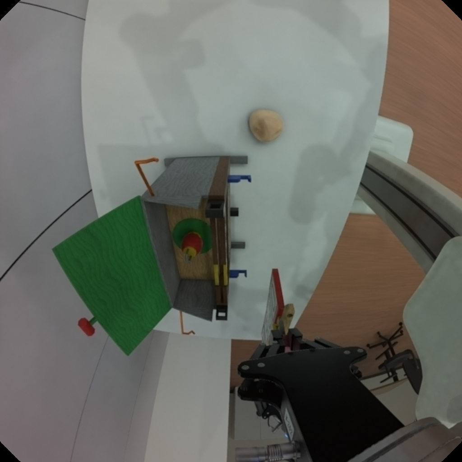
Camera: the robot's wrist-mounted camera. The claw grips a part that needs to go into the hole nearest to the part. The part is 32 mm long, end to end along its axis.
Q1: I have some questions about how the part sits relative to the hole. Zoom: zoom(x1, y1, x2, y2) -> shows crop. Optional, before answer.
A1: zoom(240, 280, 340, 380)
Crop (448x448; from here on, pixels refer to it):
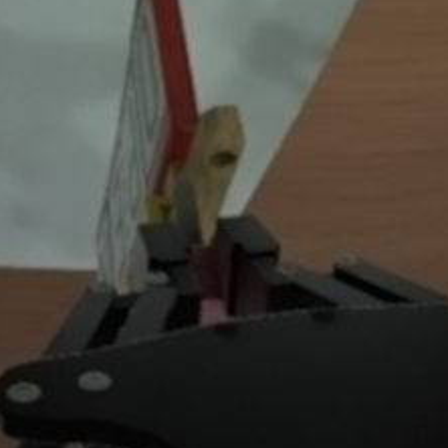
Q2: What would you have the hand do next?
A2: Swing the part's back end 9° toward the viewer, pivoting on its leading end. Move the part 9.2 mm to the right and 1.6 mm toward the viewer. Then push it straight in.
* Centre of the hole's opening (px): (221, 159)
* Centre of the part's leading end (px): (181, 175)
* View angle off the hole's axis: 58°
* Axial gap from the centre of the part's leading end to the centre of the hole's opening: 1.3 mm
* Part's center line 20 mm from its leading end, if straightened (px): (192, 254)
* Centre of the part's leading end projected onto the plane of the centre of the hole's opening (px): (180, 170)
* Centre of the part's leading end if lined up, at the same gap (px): (222, 164)
